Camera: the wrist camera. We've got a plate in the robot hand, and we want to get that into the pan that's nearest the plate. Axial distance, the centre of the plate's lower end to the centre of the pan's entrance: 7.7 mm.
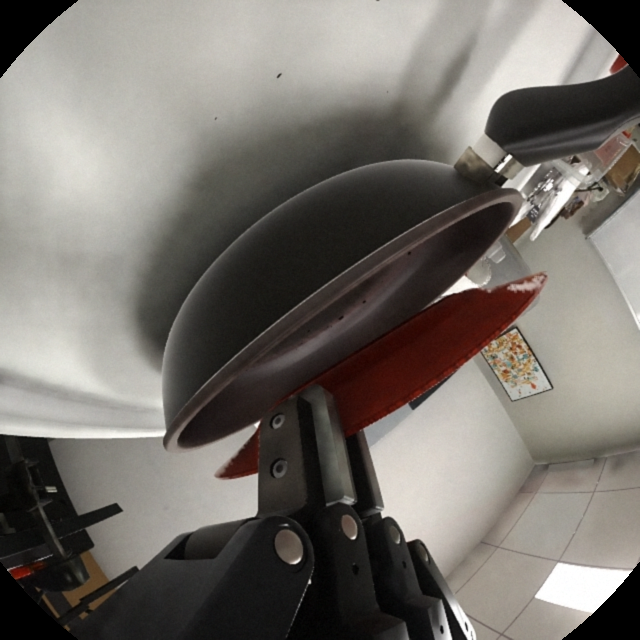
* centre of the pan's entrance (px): (360, 346)
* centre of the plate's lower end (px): (367, 352)
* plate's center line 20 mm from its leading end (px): (381, 376)
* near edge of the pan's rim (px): (329, 307)
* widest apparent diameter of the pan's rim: 417 px
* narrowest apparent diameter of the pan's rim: 59 px
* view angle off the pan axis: 85°
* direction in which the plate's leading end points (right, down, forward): [-0.50, -0.84, 0.23]
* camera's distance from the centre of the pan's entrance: 21.7 cm
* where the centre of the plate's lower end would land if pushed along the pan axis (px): (361, 343)
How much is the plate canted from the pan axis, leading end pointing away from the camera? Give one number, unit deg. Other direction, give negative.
0
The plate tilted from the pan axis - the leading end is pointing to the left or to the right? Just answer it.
right
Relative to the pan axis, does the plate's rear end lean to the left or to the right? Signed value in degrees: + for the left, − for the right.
4
